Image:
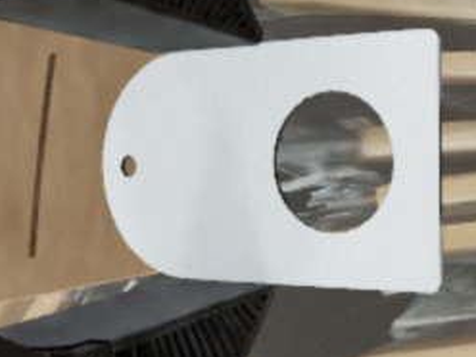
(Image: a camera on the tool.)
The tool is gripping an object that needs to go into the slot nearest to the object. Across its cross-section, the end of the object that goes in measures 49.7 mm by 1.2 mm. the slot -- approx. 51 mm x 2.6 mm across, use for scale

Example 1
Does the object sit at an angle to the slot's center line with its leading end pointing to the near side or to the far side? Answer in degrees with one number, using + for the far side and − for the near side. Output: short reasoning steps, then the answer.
If it were straight, the object would be seen about 52° from end-on
It's seen about 44° from end-on
Its rear end leans 52 - 44 = 8° to the near side, so its leading end points to the far side
So: 8

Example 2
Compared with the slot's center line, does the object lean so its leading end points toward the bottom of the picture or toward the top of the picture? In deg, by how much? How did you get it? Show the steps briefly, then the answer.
Leading end at (104, 167)
50 mm back along its center line: (272, 162)
If it were straight, that would be at (285, 200)
The difference has a component of 34.0 px toward the top of the picture
At about 4.79 px/mm, that's 34.0 / 4.79 = 7.1 mm
Its rear end leans asin(7.1 / 50) = 8° that way, so its leading end points toward the bottom of the picture
So: 8° down

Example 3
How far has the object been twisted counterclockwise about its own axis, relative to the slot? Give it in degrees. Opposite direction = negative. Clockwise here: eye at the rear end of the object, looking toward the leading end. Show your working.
Across its leading end, its midline runs from (103, 131) to (105, 202)
Matched to the slot, that would run from (104, 131) to (104, 202)
So it's rolled about 1° counterclockwise
So: 1
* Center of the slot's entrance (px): (40, 156)
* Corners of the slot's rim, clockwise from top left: (49, 52), (56, 53), (35, 257), (28, 257)
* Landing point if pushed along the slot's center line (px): (39, 155)
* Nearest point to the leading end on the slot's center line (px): (105, 168)
